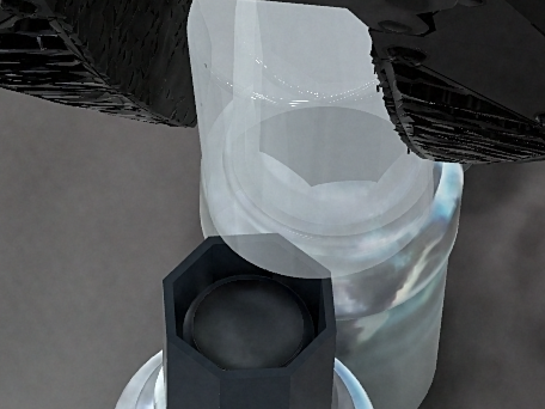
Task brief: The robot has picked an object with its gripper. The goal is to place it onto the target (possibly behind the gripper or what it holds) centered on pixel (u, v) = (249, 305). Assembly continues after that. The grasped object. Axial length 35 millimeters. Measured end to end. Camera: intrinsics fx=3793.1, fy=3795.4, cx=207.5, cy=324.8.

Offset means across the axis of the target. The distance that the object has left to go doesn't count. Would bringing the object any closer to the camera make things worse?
No

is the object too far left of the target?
no

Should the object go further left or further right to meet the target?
left

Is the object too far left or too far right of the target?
right

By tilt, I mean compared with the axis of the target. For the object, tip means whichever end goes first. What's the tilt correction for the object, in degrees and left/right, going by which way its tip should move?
5° left

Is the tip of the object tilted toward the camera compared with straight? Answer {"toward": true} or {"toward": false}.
{"toward": true}
